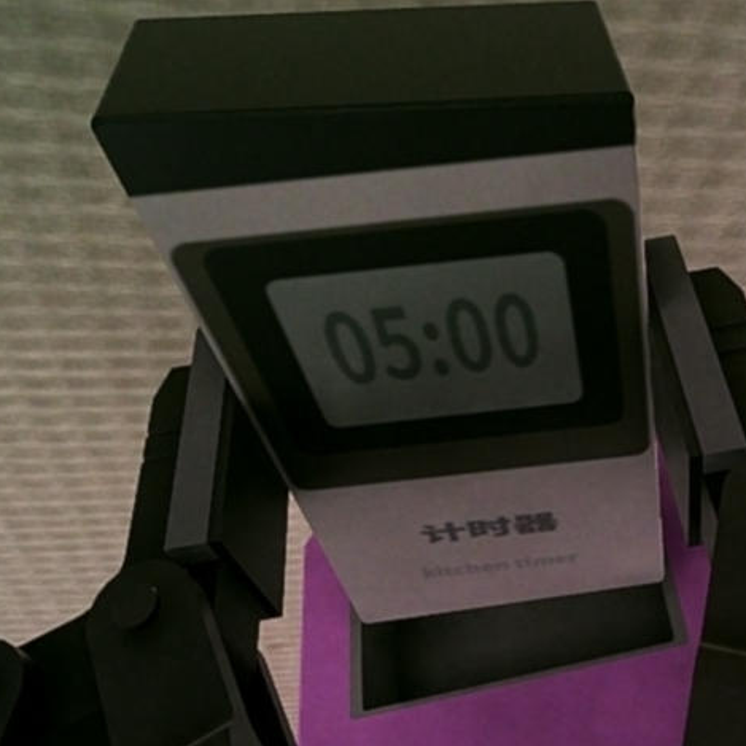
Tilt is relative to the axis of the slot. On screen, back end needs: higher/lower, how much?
Lower, 6°
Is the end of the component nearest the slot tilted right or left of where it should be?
left
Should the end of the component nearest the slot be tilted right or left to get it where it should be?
right
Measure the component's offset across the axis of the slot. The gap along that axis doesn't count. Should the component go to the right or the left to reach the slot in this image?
The left
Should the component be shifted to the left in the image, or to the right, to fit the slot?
It should be shifted to the left.
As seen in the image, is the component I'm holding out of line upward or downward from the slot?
upward
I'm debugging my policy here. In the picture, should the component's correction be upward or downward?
Downward
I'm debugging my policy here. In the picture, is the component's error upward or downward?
Upward
